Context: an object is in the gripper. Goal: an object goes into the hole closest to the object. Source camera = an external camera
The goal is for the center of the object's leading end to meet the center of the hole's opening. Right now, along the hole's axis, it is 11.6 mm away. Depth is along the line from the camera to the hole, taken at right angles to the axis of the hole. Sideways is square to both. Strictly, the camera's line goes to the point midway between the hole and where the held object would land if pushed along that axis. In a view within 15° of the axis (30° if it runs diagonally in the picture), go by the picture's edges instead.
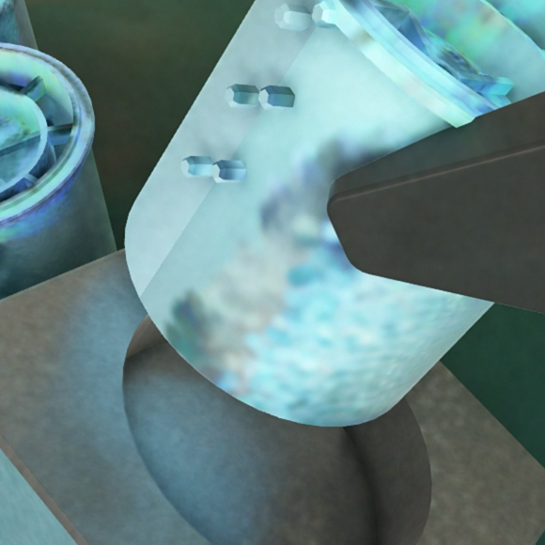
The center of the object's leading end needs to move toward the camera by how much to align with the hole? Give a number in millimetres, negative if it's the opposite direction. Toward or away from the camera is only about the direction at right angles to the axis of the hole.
9
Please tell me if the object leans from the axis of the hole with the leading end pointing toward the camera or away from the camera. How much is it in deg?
0 deg
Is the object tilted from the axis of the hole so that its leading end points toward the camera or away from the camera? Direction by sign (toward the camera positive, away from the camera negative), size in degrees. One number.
0
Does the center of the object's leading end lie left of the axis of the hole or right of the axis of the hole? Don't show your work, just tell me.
left
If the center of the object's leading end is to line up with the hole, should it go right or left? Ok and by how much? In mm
right, 14 mm
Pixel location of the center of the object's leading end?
[276, 287]
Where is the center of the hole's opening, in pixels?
[286, 419]
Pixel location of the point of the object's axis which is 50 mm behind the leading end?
[465, 41]
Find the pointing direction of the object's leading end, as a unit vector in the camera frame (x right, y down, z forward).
[-0.50, 0.67, 0.54]
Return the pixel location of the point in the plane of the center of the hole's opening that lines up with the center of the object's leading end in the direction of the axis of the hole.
[242, 332]
